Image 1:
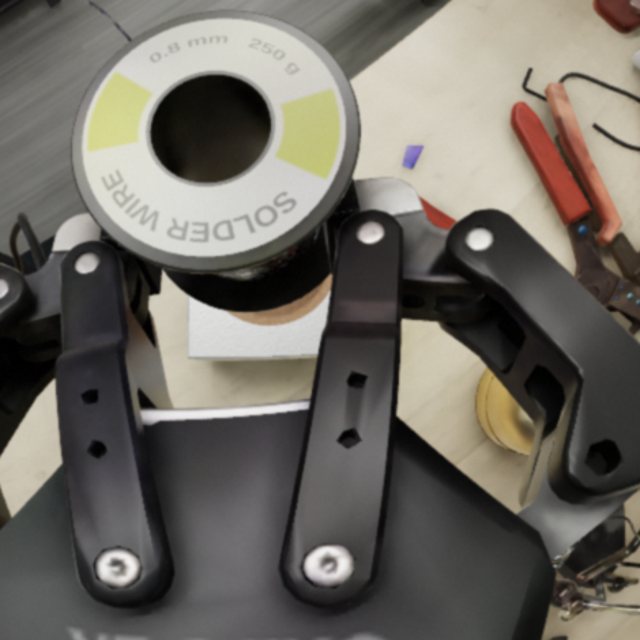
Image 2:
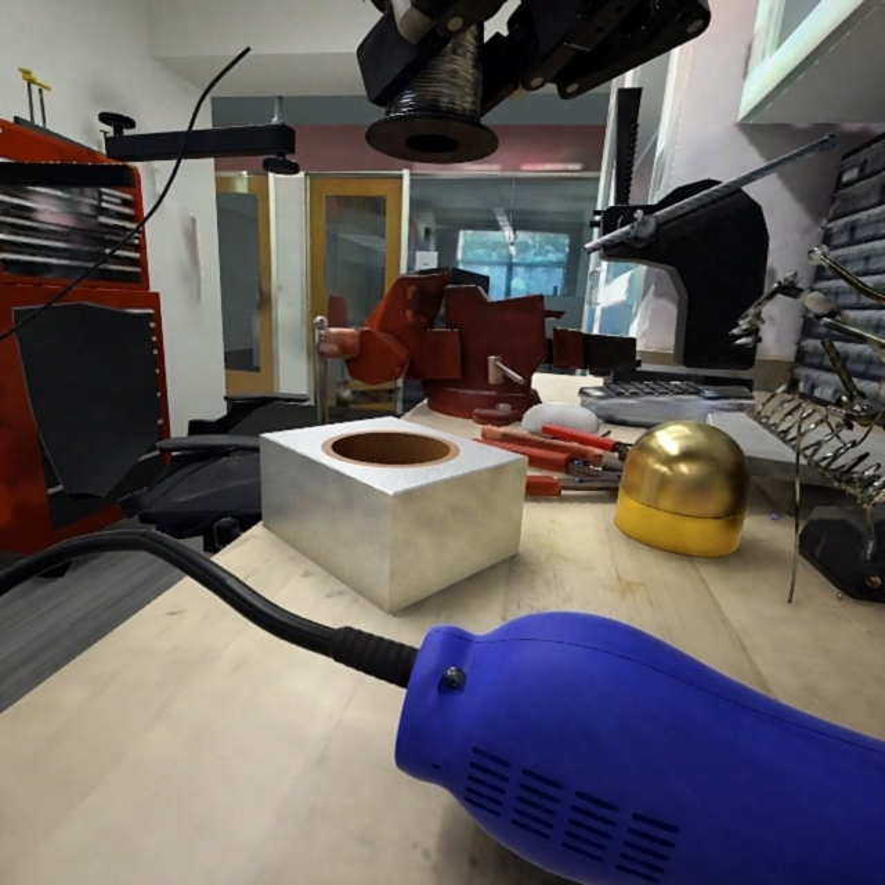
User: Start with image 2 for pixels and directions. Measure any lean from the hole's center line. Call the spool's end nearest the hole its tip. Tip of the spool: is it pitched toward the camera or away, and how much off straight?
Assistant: Toward, 2°

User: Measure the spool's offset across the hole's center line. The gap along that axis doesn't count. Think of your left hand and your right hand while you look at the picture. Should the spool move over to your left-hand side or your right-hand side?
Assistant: It should move over to the left-hand side.

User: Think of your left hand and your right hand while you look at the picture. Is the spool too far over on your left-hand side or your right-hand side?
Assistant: It's too far over on the right-hand side.

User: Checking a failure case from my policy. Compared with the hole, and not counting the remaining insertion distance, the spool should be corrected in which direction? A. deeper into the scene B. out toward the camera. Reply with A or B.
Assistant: A

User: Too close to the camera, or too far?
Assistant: Too close.

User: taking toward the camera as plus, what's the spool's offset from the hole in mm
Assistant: +5.3 mm
